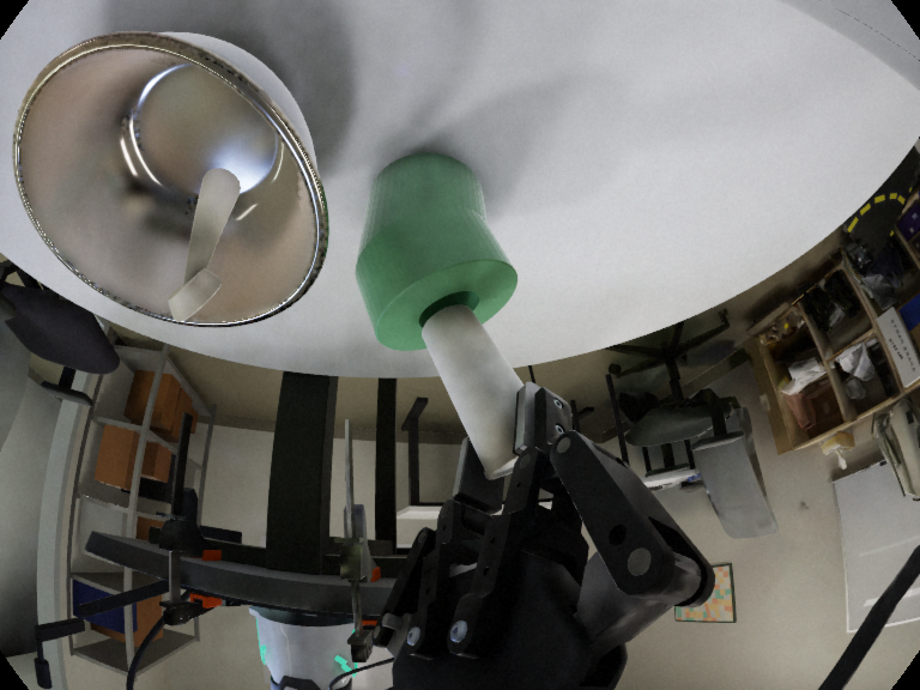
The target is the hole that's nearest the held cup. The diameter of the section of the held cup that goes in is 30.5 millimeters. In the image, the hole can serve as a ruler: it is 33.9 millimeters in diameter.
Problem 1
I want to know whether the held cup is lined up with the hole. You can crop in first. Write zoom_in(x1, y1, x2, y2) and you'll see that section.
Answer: zoom_in(340, 260, 590, 510)
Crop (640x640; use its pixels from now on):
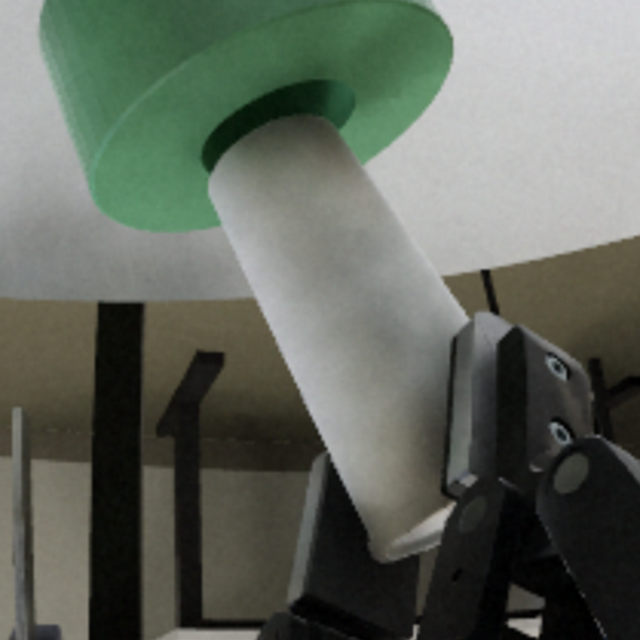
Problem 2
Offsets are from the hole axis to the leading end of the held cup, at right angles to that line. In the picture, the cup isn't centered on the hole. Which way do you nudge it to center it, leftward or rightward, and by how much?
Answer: Rightward, 3.8 mm
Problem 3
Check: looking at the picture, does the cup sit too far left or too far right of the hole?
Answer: Too far left
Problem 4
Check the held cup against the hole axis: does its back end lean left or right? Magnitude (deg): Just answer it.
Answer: right, 4°
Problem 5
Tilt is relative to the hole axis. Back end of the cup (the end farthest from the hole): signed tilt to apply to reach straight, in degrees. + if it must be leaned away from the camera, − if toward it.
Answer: 8°
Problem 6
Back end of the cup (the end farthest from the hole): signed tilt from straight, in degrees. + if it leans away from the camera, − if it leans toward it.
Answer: -8°
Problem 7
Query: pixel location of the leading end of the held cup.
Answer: [273, 163]
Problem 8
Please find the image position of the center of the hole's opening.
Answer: [279, 131]
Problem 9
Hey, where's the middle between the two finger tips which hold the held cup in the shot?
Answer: [433, 401]
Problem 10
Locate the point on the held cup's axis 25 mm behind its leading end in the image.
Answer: [330, 262]
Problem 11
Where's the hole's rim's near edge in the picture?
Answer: [263, 94]
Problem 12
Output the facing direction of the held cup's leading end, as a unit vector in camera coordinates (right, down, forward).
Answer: [-0.44, -0.77, 0.47]
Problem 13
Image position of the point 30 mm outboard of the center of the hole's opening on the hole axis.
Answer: [341, 259]
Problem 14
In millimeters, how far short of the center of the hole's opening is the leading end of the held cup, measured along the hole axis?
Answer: 6.2 mm
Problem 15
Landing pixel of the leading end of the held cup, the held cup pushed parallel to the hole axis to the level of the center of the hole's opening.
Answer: [261, 137]
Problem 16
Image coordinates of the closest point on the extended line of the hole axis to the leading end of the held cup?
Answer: [291, 156]
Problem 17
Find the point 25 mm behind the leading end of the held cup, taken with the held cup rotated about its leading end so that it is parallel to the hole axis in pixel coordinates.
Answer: [324, 272]
